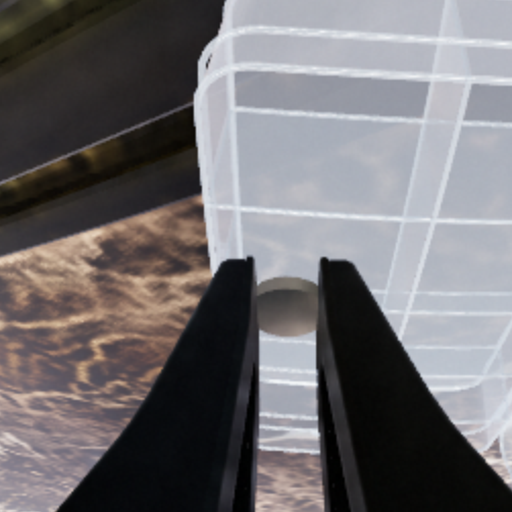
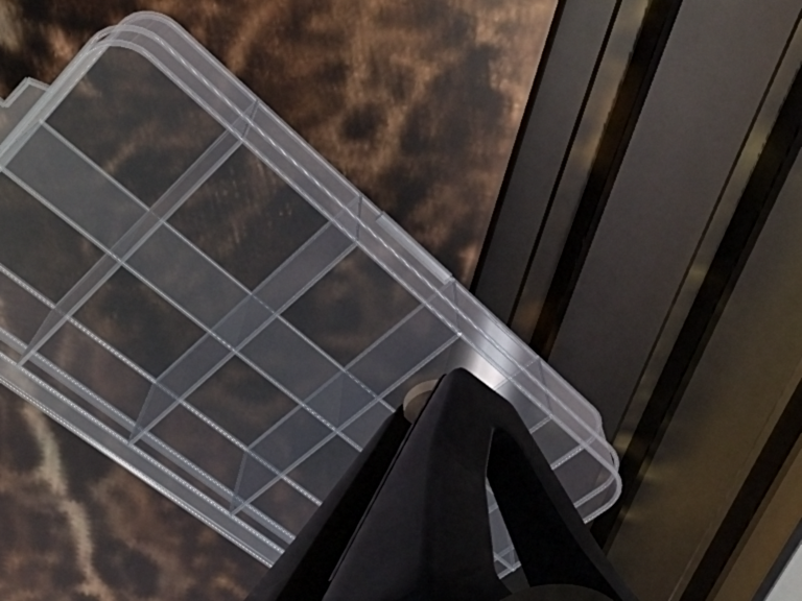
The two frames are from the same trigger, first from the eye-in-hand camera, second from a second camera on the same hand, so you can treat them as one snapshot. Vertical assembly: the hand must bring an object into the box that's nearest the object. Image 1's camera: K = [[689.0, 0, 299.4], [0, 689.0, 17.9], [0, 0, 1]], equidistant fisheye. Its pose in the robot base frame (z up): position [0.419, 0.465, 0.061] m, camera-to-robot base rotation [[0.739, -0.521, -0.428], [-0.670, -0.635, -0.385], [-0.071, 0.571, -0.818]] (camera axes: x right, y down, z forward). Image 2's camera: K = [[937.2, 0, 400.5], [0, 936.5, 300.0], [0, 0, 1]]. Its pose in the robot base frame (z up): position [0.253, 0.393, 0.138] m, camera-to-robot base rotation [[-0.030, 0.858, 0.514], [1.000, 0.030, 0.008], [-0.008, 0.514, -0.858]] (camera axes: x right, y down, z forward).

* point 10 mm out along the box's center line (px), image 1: [305, 392]
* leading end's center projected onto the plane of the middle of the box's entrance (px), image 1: [288, 284]
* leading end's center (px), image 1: [287, 295]
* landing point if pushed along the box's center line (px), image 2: [436, 392]

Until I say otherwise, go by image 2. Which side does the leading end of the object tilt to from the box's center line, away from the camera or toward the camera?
toward

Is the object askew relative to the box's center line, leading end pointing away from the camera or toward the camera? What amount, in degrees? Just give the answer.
toward, 8°
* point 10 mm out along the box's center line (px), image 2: [342, 375]

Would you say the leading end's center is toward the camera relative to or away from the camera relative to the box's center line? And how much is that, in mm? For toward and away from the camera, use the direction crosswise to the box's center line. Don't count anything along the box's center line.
away, 10.2 mm

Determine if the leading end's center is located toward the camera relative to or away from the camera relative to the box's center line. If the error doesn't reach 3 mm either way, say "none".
away
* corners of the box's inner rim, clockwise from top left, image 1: [220, 300], [404, 313], [386, 375], [228, 364]
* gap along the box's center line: 2.1 mm
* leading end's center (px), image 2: [436, 399]
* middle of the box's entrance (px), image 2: [346, 342]
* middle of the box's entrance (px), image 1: [309, 342]
